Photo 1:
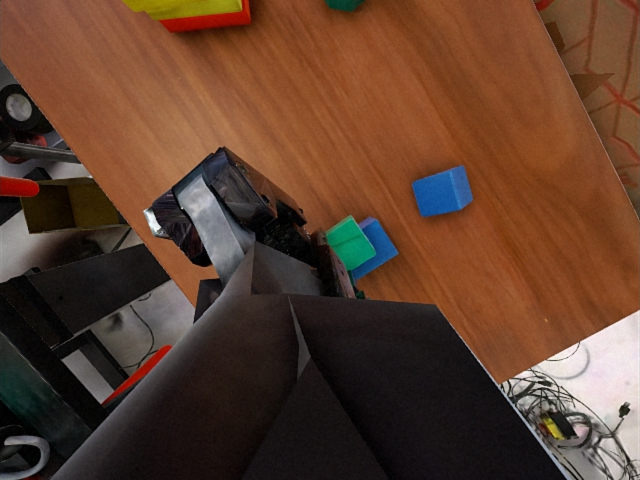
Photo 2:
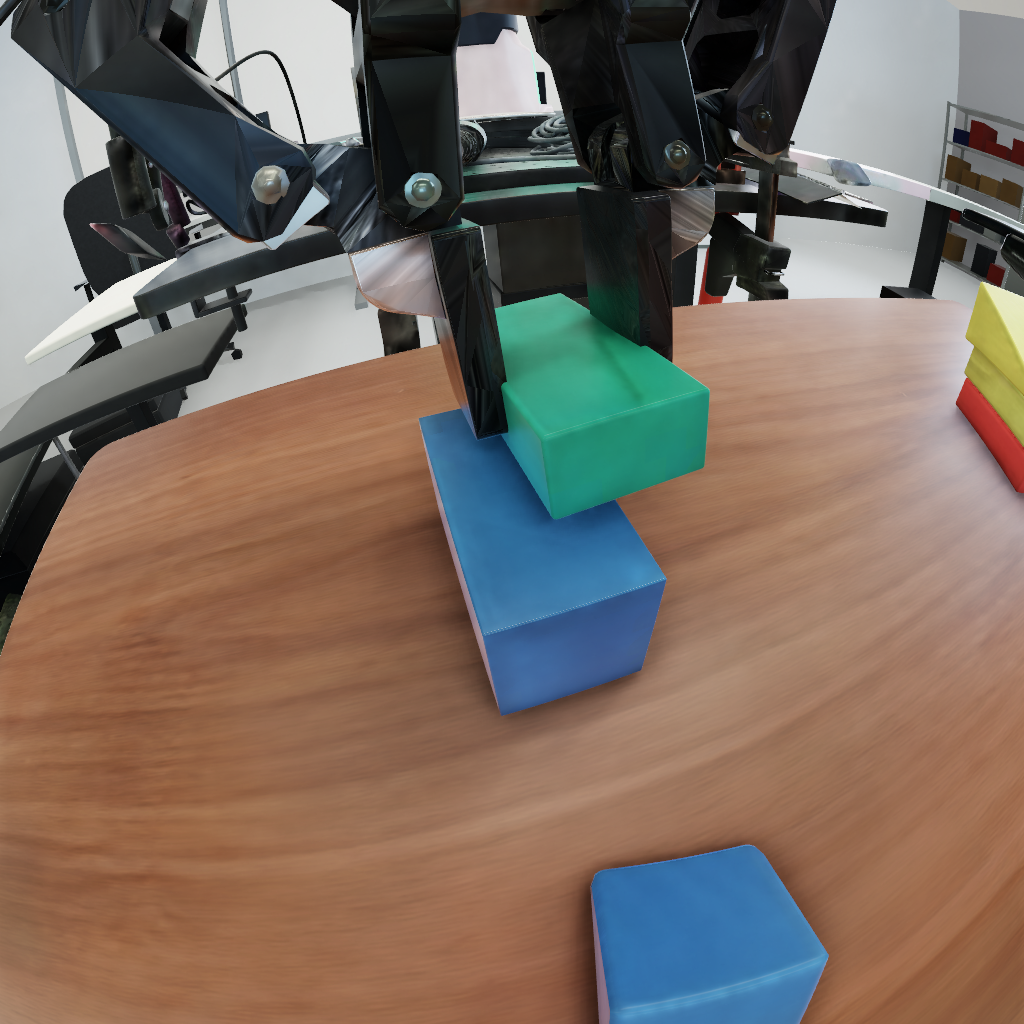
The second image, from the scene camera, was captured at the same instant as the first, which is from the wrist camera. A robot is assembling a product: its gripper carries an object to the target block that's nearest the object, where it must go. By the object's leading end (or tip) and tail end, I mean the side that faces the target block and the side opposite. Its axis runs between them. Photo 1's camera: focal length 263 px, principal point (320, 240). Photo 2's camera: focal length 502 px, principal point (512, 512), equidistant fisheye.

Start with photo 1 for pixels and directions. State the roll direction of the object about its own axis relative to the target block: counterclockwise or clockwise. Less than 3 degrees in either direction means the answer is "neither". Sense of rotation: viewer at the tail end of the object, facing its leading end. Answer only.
neither
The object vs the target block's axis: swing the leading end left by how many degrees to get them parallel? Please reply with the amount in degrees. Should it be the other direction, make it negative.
1
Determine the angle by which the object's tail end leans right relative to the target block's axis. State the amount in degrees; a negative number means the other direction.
-1
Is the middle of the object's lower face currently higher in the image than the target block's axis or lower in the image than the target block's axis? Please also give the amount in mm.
Higher, 4 mm
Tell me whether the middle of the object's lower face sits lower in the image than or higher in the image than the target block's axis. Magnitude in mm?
Higher, 4 mm
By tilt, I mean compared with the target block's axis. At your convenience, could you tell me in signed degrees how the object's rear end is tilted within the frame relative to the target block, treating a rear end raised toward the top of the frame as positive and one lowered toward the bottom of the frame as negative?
-6°
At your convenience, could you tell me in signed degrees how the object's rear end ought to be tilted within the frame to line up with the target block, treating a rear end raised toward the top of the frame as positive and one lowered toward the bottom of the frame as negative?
+6°
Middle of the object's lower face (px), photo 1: (325, 255)
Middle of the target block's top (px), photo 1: (351, 259)
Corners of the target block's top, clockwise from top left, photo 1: (304, 266), (376, 218), (399, 253), (328, 299)
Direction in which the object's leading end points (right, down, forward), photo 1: [0.05, -0.27, 0.96]
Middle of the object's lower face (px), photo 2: (562, 411)
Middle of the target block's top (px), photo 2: (518, 481)
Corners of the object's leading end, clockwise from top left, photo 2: (463, 375), (567, 347), (706, 469), (551, 523)
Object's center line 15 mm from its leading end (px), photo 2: (553, 343)
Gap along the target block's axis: 4 mm
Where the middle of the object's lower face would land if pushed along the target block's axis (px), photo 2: (562, 428)
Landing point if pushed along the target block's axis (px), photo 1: (325, 254)
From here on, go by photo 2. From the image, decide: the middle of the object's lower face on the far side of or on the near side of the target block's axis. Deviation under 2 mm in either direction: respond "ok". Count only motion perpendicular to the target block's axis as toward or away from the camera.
Far side
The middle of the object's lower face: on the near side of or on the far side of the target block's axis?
Far side
